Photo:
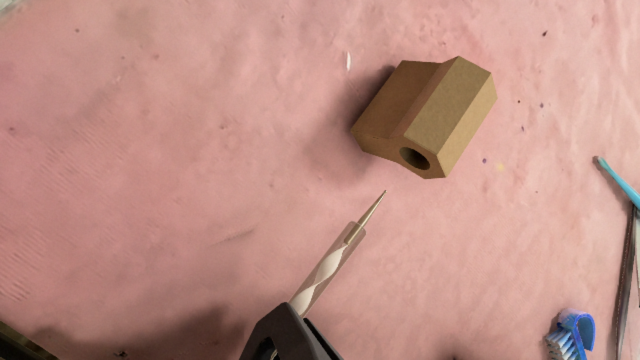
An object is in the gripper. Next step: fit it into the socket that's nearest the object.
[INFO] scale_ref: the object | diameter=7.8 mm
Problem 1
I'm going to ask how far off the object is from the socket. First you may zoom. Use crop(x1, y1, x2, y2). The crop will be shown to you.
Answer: crop(310, 120, 460, 270)
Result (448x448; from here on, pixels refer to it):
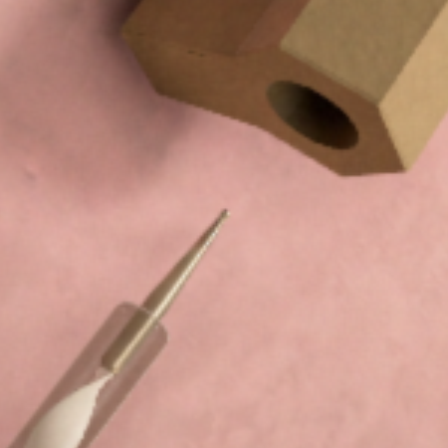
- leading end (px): (228,211)
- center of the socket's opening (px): (311,115)
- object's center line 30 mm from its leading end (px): (80,404)
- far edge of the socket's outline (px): (299,133)
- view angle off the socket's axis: 65 degrees
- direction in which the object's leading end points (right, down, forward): [0.61, -0.77, 0.19]
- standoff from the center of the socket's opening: 1.51 cm
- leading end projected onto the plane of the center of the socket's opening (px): (291,117)
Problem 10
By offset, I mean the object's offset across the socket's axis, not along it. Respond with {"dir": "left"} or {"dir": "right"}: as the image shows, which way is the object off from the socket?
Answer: {"dir": "left"}
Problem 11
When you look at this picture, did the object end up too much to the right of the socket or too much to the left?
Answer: left
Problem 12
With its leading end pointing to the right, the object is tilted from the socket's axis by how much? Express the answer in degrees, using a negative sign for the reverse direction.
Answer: 3
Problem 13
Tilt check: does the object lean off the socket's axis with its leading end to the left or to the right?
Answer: right
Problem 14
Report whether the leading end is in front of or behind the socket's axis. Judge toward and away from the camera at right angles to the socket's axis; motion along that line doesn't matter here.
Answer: behind
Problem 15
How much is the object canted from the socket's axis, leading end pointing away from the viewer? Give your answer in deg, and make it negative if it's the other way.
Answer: -5
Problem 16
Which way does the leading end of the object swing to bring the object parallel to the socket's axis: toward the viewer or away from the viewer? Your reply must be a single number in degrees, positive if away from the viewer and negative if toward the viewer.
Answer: 5
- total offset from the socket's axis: 0.42 cm
